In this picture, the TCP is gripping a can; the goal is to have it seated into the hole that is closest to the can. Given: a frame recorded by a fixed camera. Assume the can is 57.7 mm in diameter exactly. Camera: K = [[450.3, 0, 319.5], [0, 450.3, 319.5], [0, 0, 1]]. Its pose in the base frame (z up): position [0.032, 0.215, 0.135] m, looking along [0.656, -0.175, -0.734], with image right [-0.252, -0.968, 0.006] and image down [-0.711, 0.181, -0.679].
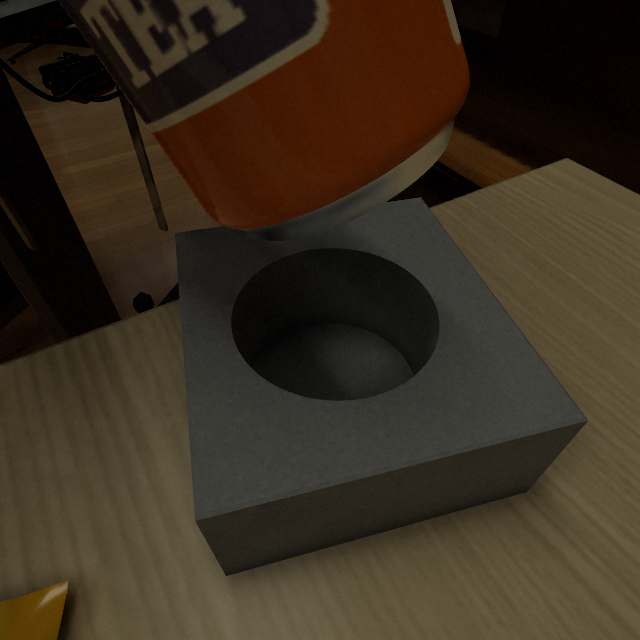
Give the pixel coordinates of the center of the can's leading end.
(345,176)
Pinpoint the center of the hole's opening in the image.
(335,312)
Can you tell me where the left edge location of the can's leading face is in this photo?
(252,219)
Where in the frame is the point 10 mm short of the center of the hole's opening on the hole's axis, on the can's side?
(336,286)
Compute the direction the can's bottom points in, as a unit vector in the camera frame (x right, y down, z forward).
[0.45, 0.71, 0.54]
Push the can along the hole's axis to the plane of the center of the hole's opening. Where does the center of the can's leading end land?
(338,312)
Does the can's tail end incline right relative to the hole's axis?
no
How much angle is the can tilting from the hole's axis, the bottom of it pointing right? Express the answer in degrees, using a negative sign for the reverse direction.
28
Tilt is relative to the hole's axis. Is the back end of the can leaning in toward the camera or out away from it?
away
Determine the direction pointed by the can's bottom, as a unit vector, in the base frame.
[-0.26, -0.40, -0.88]
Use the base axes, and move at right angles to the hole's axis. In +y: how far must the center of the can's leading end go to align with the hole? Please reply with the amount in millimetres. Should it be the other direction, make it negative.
1
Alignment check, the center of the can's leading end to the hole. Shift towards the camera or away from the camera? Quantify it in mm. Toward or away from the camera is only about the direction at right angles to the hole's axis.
0 mm
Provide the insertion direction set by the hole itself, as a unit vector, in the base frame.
[0.00, 0.00, -1.00]
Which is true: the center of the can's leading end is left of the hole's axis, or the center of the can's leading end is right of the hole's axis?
right
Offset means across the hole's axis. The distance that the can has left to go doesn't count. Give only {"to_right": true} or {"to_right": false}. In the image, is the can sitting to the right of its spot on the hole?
{"to_right": true}
